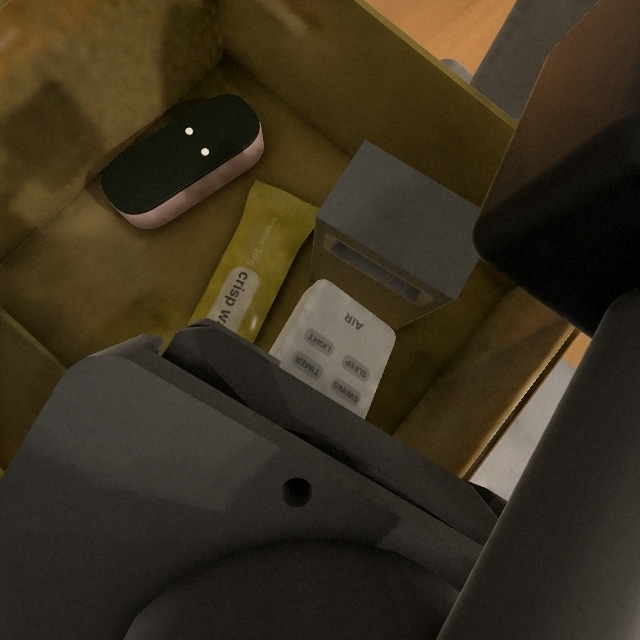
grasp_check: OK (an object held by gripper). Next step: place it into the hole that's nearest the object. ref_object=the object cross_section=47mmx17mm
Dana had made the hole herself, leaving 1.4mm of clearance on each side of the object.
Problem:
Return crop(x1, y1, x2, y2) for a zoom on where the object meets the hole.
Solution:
crop(270, 210, 490, 430)
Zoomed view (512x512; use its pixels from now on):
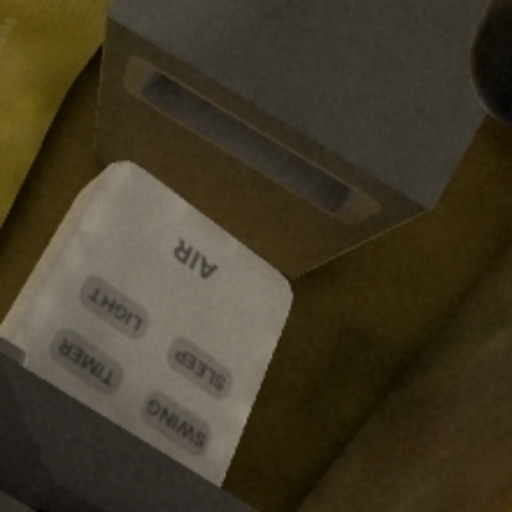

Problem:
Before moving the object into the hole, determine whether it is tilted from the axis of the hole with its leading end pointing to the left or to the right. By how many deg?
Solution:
left, 4°

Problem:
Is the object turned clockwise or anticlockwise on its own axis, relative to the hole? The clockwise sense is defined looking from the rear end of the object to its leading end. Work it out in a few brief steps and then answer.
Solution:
Across its leading end, its midline runs from (109, 168) to (273, 291)
Matched to the hole, that would run from (100, 181) to (287, 280)
So it's rolled about 16° clockwise
So: clockwise

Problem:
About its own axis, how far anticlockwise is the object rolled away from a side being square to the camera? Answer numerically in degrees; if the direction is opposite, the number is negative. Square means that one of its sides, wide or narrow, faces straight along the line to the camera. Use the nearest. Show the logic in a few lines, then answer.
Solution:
Across its leading end, its midline runs from (109, 168) to (273, 291)
Square to the camera, that would run from (98, 185) to (290, 277)
So it's rolled about 19° clockwise
So: -19

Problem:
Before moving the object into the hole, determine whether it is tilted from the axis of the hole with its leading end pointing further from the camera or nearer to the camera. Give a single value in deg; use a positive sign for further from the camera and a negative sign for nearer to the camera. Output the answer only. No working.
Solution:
+22

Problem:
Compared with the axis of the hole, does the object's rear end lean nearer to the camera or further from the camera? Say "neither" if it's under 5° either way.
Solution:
nearer

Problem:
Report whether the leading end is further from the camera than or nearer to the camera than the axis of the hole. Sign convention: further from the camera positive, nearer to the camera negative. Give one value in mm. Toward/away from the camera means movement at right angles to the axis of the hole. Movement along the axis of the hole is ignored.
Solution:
-0.3

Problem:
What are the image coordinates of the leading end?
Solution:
(193, 231)

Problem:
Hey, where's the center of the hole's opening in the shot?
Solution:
(245, 144)

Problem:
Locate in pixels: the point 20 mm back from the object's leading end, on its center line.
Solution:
(156, 308)

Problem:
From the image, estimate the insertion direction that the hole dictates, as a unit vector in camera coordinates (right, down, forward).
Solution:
[0.52, -0.84, 0.15]

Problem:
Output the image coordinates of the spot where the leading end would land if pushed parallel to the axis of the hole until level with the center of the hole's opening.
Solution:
(246, 144)

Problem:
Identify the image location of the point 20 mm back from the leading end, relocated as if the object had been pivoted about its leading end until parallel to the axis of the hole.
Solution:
(143, 314)

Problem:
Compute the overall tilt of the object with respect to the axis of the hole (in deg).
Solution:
22°
